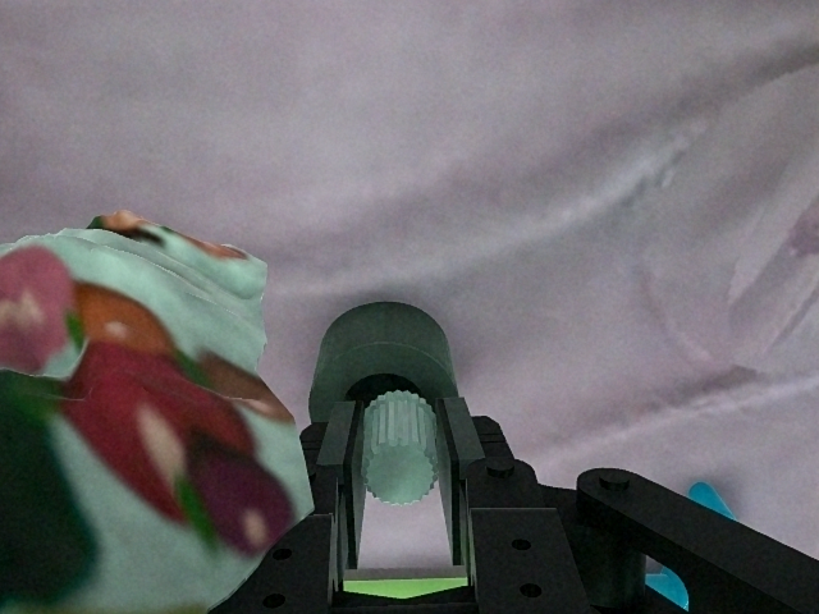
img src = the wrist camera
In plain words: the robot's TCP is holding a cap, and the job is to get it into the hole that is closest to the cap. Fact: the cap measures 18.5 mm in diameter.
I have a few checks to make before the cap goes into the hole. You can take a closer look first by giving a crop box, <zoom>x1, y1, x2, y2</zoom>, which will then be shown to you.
<zoom>330, 320, 520, 510</zoom>
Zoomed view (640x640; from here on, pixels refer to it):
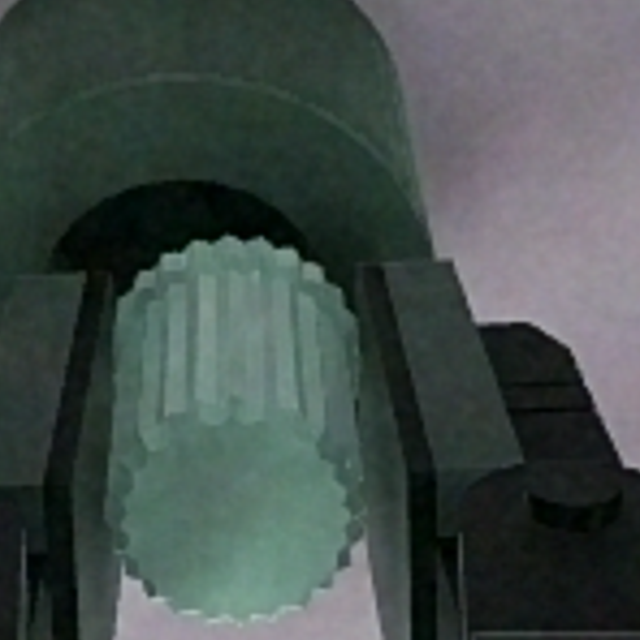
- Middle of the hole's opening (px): [183, 303]
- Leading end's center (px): [233, 351]
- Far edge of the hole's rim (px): [184, 421]
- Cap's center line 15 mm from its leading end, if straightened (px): [236, 480]
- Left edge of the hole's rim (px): [38, 304]
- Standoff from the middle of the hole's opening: 6 mm
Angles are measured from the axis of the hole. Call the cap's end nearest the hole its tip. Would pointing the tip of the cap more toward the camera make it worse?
No
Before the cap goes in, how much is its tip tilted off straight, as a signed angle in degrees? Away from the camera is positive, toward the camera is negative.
+8°
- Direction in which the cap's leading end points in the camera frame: [-0.02, -0.28, 0.96]
